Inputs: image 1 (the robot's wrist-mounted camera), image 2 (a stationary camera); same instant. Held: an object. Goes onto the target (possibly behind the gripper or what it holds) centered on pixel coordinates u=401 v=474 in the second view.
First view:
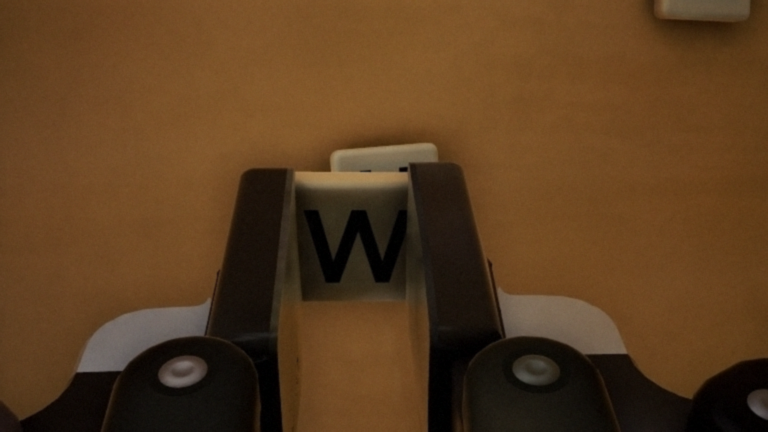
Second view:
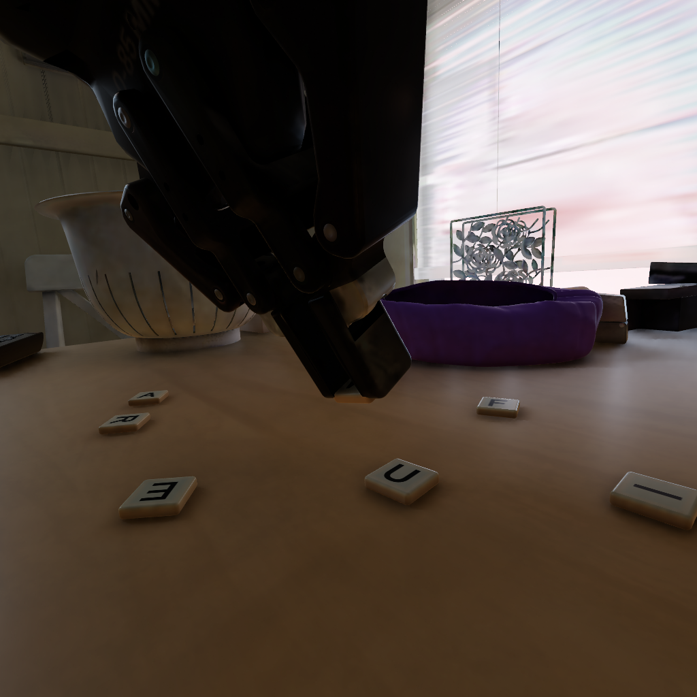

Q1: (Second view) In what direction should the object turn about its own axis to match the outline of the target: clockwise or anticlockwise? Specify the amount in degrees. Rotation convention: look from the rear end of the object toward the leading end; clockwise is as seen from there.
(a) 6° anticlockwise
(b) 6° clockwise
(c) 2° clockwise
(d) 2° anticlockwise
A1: d
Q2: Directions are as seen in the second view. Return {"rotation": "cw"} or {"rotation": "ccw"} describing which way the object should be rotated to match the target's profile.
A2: {"rotation": "ccw"}
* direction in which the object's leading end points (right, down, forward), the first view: [-0.05, -0.48, 0.88]
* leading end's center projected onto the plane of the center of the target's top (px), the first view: (319, 210)
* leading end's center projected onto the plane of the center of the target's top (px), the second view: (372, 464)
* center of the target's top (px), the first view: (390, 201)
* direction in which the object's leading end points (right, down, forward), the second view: [0.46, 0.85, 0.27]
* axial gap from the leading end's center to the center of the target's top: 28.4 mm
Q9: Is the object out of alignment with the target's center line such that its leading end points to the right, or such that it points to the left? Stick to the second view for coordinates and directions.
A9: right
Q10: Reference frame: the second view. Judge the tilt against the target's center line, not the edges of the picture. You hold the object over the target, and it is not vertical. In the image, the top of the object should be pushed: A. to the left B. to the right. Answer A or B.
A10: B
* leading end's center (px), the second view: (369, 388)
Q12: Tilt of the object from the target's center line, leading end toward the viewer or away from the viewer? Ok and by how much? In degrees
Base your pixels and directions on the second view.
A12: away, 9°
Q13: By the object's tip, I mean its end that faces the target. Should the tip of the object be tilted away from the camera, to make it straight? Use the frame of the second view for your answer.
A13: No
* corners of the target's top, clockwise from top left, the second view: (362, 476), (396, 456), (440, 471), (407, 495)
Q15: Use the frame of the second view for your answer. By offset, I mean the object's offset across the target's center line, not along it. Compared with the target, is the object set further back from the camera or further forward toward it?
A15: Further back
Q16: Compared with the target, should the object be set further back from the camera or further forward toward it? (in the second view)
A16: Further forward
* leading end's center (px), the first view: (355, 230)
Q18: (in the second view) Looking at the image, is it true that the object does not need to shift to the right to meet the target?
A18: No
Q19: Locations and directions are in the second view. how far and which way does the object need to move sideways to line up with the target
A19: 9.9 mm right
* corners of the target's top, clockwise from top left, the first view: (332, 150), (439, 142), (445, 249), (340, 260)
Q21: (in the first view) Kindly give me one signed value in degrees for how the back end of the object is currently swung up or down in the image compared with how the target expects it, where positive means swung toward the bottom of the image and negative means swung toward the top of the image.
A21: +23°
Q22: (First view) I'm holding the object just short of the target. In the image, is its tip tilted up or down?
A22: Up
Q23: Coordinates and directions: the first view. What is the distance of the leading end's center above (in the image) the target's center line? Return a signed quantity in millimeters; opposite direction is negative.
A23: -1.4
